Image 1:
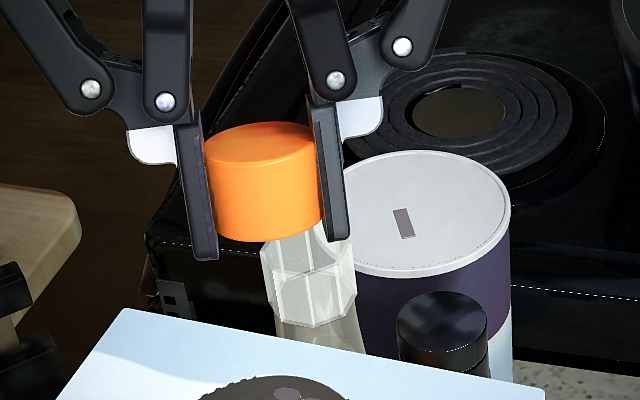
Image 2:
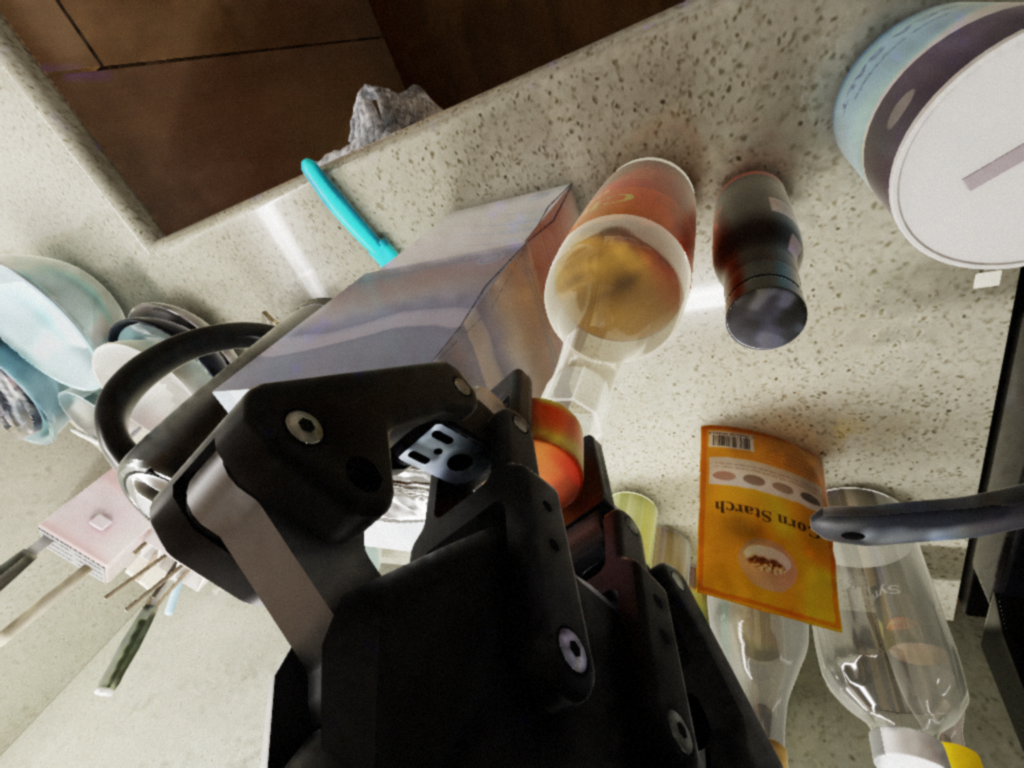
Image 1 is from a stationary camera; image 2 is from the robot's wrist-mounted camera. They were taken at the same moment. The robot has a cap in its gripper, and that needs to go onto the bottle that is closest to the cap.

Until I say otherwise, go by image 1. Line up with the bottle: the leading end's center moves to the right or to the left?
Right

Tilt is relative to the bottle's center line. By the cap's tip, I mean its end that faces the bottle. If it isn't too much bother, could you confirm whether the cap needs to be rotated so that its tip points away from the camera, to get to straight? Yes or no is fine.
Yes

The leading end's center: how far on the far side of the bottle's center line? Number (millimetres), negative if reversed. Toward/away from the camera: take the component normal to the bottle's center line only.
-2

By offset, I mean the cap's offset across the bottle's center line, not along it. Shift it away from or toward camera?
Away
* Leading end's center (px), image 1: [269, 218]
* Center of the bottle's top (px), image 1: [305, 247]
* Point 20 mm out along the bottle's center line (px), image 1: [296, 189]
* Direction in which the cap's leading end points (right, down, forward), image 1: [0.11, 0.91, 0.39]
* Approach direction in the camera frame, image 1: [0.11, 0.80, 0.59]
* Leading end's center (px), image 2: [537, 434]
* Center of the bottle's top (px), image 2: [567, 423]
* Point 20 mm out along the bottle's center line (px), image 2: [553, 463]
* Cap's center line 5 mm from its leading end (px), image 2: [536, 443]
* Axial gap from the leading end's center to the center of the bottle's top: 13 mm
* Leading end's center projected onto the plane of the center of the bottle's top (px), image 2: [548, 410]
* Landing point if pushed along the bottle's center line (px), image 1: [275, 256]
